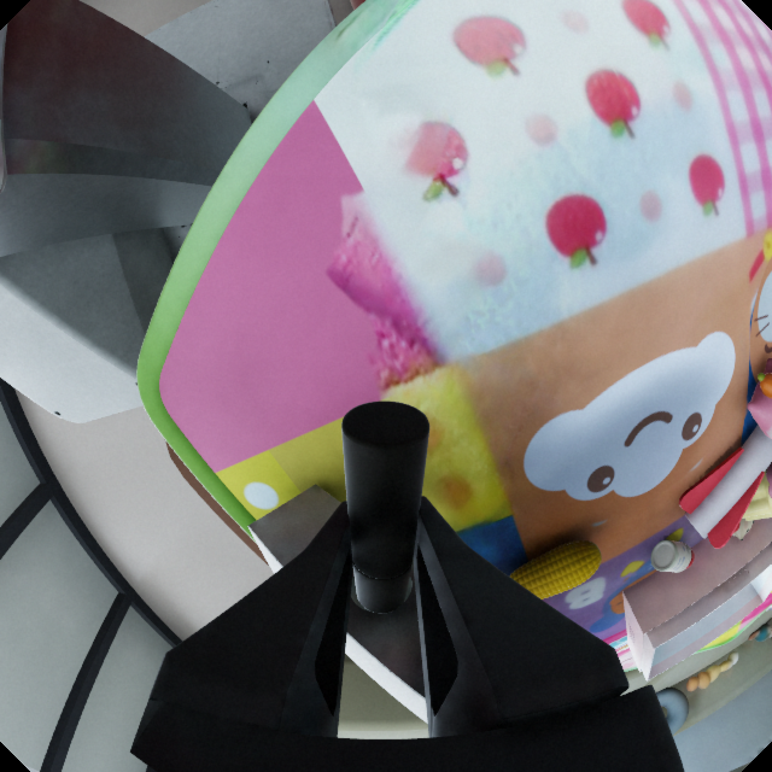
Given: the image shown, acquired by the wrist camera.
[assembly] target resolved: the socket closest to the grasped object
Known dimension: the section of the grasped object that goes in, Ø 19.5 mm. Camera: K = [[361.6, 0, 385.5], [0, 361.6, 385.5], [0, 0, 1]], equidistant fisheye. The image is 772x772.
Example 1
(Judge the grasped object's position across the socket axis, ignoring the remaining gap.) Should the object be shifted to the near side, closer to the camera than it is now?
No
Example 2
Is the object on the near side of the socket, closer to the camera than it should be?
Yes
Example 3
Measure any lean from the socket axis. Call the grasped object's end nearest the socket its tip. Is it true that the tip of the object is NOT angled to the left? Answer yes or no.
no
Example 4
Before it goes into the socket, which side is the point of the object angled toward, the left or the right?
It's angled toward the left.
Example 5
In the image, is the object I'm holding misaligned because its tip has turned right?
No
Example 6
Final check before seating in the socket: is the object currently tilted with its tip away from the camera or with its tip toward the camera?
It is tilted with its tip 2° away from the camera.
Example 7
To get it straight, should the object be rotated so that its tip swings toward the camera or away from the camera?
Toward the camera
